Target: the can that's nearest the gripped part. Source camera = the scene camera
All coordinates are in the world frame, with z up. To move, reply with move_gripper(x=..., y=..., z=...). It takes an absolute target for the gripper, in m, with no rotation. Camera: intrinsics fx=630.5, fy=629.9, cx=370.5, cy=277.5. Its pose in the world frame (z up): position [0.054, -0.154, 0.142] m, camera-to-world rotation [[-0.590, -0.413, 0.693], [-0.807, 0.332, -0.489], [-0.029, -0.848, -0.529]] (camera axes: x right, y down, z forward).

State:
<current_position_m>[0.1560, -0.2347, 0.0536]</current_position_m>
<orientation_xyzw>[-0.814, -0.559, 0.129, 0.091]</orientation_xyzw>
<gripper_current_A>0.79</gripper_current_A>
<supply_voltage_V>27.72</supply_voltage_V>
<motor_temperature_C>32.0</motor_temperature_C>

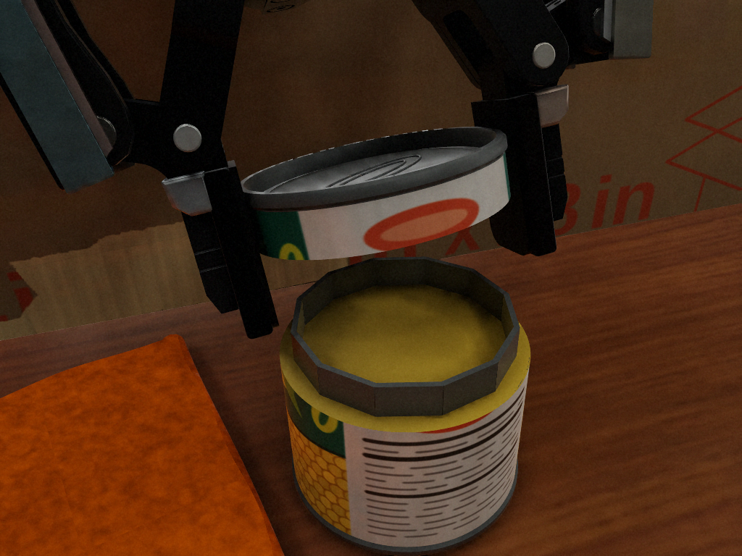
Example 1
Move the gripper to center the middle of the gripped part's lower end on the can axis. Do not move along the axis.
move_gripper(x=0.1436, y=-0.2322, z=0.0536)
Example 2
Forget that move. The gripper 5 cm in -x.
move_gripper(x=0.1060, y=-0.2347, z=0.0536)
